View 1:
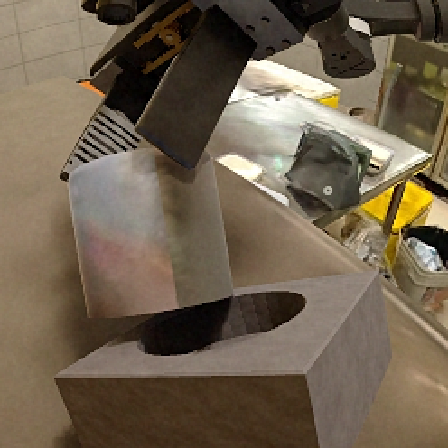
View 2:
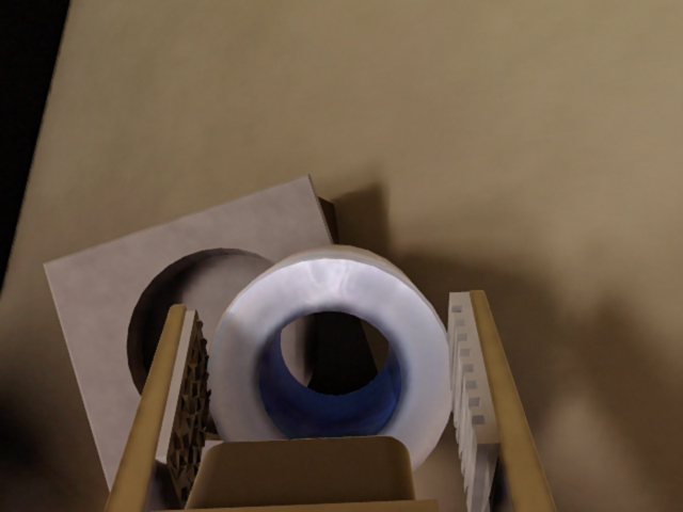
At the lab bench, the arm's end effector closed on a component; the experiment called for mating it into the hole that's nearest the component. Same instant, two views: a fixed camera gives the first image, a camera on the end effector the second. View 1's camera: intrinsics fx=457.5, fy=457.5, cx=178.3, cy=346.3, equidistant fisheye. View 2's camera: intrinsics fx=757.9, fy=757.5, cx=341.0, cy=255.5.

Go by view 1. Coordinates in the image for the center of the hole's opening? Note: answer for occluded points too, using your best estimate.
(220, 319)
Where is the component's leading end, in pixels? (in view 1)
(160, 303)
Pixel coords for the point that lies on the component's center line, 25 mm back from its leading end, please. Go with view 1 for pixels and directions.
(150, 239)
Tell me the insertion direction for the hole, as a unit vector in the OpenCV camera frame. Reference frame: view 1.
[0.29, 0.92, 0.28]
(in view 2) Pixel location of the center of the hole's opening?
(221, 343)
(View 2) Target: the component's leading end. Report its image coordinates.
(334, 341)
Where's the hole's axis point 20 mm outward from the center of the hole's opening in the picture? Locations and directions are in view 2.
(208, 342)
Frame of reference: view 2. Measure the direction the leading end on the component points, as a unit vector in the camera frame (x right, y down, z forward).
[0.01, -0.05, 1.00]
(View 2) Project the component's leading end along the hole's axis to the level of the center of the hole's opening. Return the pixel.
(335, 341)
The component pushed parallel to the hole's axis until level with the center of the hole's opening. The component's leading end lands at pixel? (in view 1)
(164, 316)
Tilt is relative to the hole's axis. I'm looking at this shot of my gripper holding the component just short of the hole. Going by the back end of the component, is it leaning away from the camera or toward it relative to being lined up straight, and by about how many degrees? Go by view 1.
Away from the camera, 6°
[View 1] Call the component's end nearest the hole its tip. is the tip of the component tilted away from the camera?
no
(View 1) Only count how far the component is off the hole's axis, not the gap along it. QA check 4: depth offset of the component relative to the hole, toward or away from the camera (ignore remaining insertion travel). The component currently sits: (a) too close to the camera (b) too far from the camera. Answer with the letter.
b
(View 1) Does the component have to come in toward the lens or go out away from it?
in
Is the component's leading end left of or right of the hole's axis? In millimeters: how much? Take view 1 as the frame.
18.6 mm left
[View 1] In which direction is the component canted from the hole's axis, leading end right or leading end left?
Left
